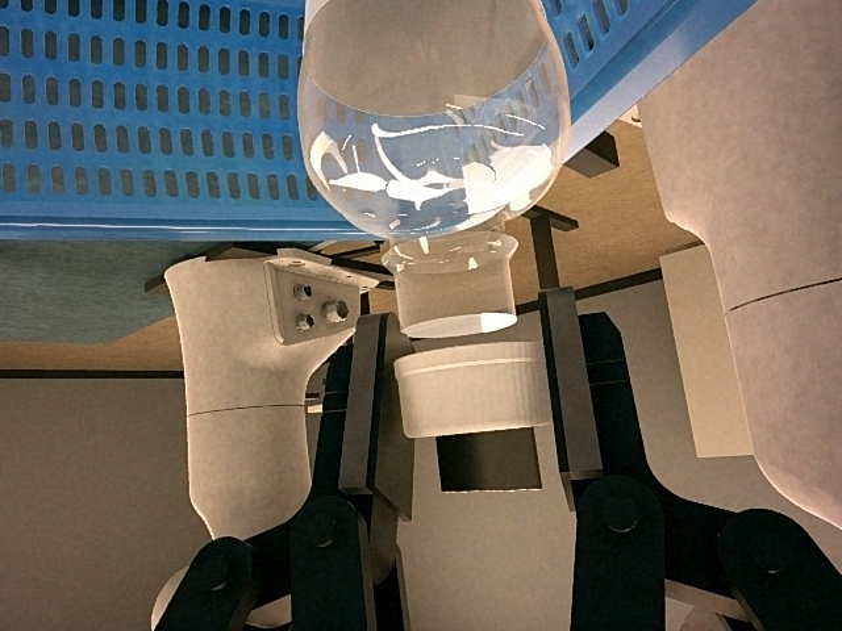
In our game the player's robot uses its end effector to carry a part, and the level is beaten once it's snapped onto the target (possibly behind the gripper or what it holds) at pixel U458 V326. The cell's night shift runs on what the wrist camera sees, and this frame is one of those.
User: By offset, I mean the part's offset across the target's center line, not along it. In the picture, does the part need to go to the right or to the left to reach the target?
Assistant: It needs to go to the left.
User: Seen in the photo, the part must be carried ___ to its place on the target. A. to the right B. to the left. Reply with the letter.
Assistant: B
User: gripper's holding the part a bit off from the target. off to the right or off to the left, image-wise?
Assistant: to the right
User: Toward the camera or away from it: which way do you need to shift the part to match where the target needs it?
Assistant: Away
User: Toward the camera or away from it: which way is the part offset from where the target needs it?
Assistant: Toward
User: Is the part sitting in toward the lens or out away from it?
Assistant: in
